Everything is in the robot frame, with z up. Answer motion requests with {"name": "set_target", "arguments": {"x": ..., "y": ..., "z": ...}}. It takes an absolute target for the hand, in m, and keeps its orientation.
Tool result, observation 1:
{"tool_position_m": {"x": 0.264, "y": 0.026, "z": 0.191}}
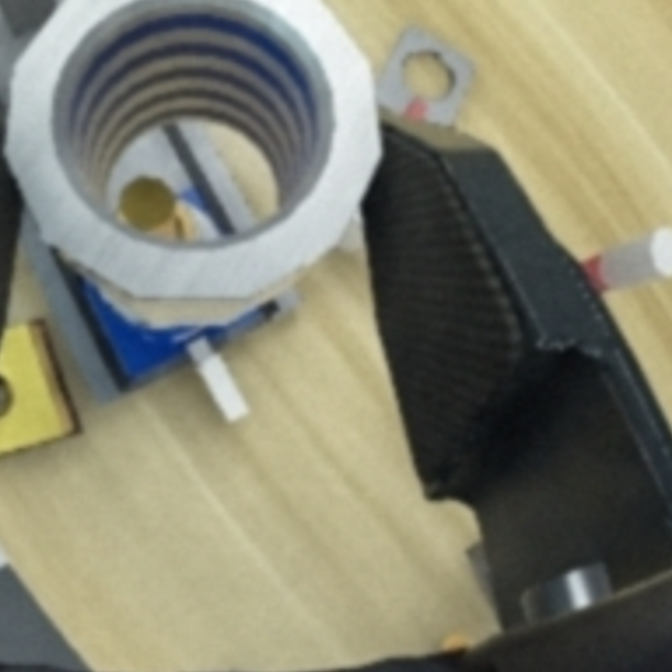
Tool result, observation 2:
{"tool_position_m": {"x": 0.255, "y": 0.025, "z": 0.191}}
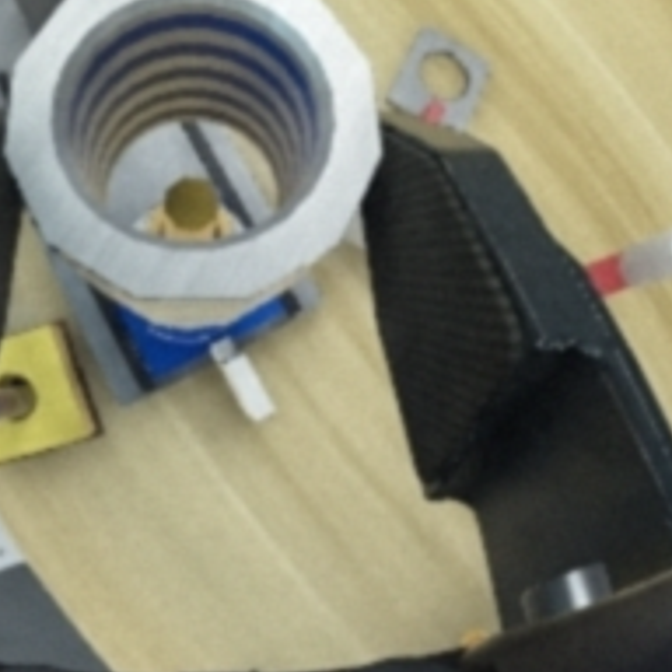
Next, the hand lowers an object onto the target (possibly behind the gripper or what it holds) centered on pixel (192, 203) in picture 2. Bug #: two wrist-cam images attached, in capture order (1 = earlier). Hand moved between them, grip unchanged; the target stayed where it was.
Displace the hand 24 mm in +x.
{"name": "set_target", "arguments": {"x": 0.279, "y": 0.025, "z": 0.191}}
